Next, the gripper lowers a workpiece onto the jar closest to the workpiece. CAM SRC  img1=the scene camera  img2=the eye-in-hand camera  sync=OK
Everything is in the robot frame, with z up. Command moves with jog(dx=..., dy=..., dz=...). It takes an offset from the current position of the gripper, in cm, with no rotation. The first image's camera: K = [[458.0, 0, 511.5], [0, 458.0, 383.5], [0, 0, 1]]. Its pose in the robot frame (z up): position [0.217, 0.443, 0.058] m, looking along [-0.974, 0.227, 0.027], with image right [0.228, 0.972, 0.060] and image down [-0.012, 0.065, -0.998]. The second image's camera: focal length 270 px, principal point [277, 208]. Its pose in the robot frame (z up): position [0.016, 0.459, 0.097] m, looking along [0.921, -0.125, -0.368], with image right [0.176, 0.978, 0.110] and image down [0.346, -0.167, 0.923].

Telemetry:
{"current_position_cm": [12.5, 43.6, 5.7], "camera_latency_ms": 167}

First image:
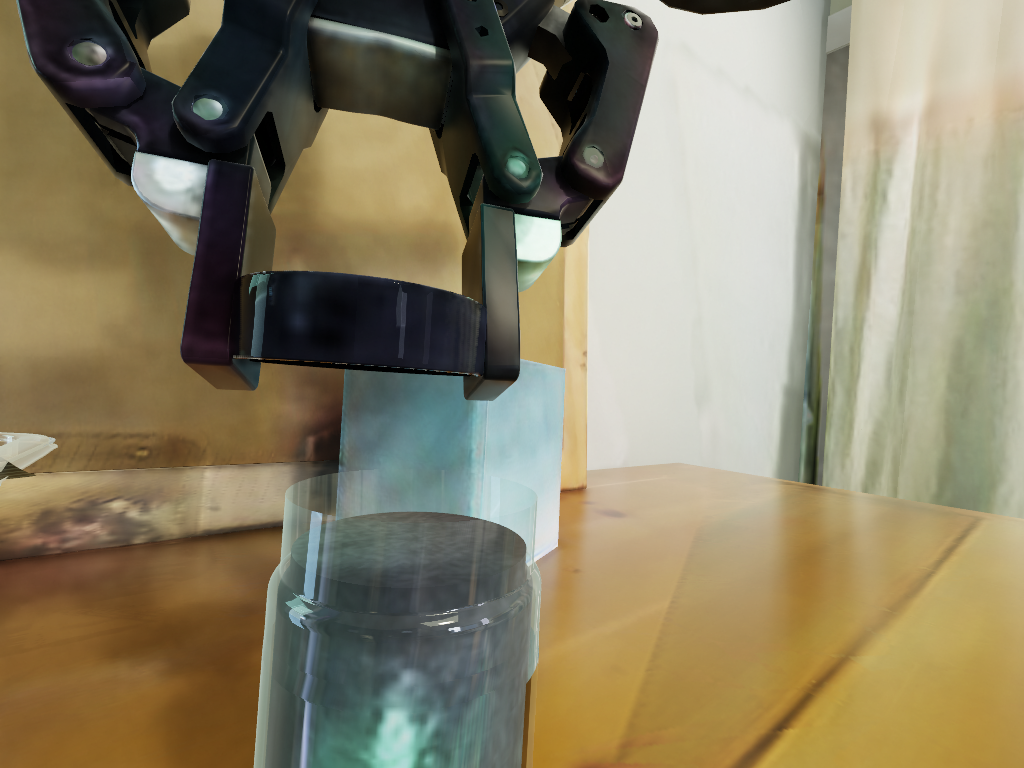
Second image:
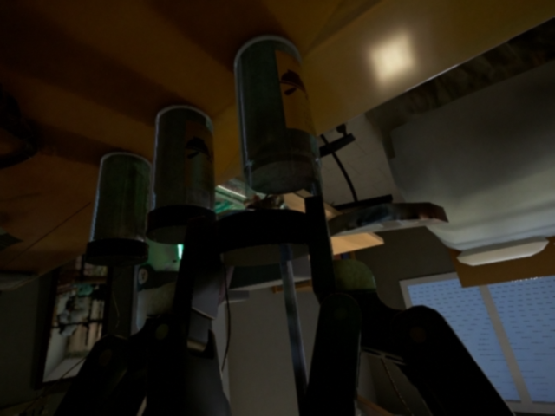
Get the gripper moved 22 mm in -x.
jog(dx=-2.2, dy=0.0, dz=0.0)
